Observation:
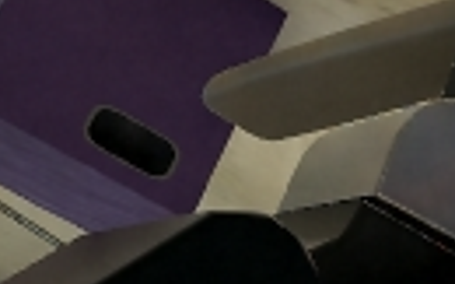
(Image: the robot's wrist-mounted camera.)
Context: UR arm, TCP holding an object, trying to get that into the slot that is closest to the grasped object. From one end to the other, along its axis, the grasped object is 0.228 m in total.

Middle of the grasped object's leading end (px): [237, 110]
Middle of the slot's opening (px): [132, 142]
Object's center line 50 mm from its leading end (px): [402, 60]
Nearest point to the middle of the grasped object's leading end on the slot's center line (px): [204, 121]

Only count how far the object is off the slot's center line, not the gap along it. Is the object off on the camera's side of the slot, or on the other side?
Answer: the other side

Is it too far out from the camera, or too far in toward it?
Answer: Too far out from the camera, 6 mm.
